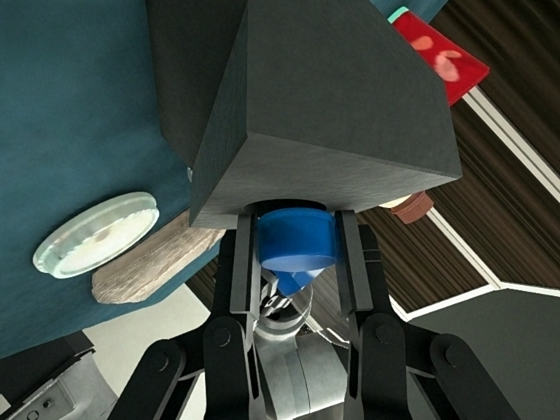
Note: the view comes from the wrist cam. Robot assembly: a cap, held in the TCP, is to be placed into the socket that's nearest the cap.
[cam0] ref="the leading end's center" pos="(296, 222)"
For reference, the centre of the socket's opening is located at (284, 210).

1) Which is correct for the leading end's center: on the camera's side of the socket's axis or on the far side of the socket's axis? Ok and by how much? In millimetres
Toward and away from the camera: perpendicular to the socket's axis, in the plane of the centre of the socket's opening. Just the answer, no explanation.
Far side, 2.1 mm
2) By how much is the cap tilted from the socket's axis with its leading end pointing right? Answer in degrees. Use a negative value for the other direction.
0
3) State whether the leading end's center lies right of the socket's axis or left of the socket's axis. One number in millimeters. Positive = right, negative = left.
4.7
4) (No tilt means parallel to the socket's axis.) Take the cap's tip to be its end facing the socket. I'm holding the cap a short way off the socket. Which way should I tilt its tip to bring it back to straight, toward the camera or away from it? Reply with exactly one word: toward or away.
toward
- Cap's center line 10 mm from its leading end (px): (297, 245)
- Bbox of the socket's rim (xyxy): [242, 198, 326, 219]
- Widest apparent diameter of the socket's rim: 84 px
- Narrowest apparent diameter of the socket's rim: 21 px
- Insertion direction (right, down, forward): [-0.02, -0.97, 0.24]
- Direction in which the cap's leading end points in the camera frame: [-0.01, -0.90, 0.43]
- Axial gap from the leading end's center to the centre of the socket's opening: 4.8 mm
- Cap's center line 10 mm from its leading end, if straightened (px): (296, 246)
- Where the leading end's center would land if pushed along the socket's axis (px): (295, 211)
